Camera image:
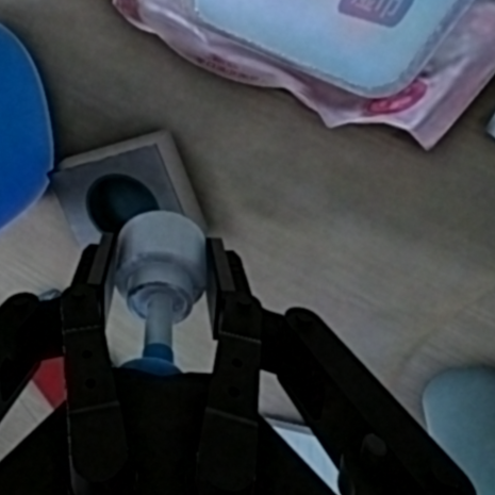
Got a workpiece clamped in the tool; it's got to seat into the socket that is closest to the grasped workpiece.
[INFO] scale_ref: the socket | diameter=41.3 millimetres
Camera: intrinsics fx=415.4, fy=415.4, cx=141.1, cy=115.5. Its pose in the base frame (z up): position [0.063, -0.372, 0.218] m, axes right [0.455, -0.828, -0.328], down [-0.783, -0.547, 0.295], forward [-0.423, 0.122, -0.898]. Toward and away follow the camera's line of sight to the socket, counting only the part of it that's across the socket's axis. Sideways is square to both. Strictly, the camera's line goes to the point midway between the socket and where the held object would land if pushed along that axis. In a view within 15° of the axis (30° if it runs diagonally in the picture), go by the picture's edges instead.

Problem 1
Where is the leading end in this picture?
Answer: (161, 244)
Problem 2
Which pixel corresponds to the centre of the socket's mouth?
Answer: (122, 210)
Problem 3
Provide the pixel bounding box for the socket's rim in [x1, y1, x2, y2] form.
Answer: [89, 177, 156, 242]
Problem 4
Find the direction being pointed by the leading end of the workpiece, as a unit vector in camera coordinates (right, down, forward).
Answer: [0.06, -0.46, 0.89]
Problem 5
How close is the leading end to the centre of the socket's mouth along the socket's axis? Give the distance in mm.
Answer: 36.0 mm
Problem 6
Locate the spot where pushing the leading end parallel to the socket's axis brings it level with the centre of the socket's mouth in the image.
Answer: (180, 206)
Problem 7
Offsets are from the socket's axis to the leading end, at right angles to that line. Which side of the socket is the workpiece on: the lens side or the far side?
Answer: the lens side
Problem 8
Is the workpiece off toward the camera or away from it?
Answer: toward
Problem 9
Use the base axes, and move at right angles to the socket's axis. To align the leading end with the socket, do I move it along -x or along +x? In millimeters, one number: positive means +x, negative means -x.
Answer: -24.5
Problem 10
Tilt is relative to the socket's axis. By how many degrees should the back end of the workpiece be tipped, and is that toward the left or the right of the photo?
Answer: 18.0°, toward the left.
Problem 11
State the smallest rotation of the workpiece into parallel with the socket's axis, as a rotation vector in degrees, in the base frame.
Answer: [-18, 1, 0]
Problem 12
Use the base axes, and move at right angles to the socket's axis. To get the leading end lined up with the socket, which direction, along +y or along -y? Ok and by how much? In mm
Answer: 25.2 mm +y
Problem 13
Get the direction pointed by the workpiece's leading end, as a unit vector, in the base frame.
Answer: [0.01, 0.31, -0.95]
